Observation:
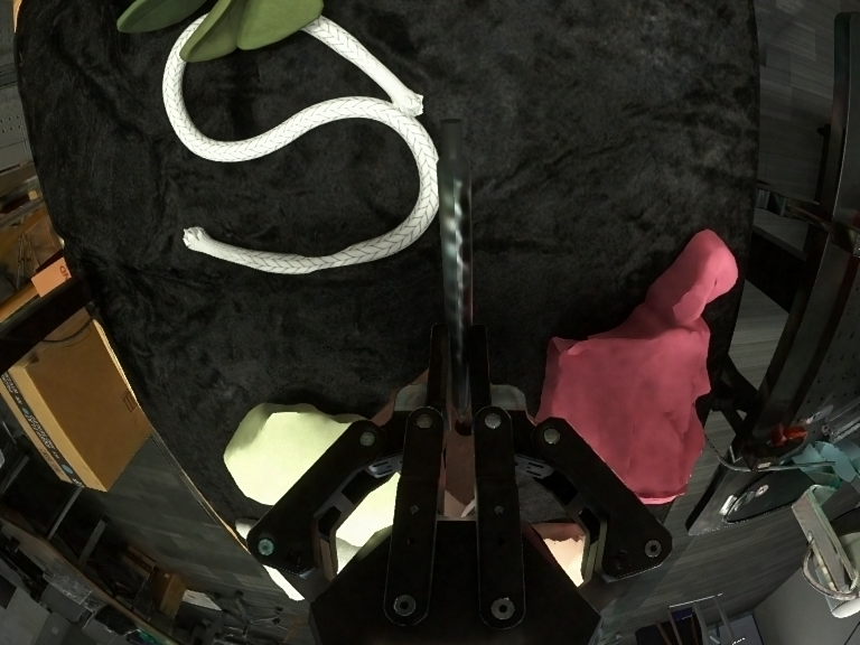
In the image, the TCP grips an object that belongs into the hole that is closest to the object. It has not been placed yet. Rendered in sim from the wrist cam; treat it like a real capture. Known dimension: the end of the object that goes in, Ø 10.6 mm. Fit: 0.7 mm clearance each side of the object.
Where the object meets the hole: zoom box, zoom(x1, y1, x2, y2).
zoom(390, 370, 510, 490)
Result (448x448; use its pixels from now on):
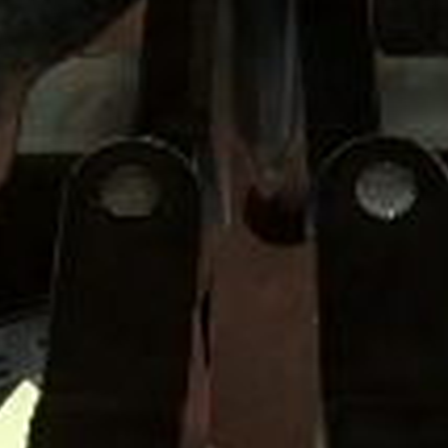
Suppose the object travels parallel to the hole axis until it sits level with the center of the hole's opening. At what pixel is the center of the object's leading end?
x=259, y=232
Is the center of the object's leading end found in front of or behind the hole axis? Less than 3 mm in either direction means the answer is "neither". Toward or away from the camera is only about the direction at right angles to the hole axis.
in front
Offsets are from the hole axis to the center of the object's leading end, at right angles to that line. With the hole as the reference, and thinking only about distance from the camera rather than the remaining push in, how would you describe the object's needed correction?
Further from the camera
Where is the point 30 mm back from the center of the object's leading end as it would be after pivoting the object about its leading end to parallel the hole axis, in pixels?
x=291, y=93
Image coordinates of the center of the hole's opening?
x=283, y=209
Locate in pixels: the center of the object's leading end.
x=269, y=192
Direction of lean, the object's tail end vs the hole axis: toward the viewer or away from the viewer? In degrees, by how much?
away, 8 degrees
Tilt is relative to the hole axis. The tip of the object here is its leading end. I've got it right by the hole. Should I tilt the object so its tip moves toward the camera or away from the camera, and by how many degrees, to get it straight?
Tip away from the camera, 8°
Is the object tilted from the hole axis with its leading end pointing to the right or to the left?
right
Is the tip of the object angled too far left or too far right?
Too far right
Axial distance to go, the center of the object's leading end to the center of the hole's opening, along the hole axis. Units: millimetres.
14.5 mm
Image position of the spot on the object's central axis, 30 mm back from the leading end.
x=266, y=56
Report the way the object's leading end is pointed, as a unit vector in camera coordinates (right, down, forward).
[0.07, 0.73, 0.68]
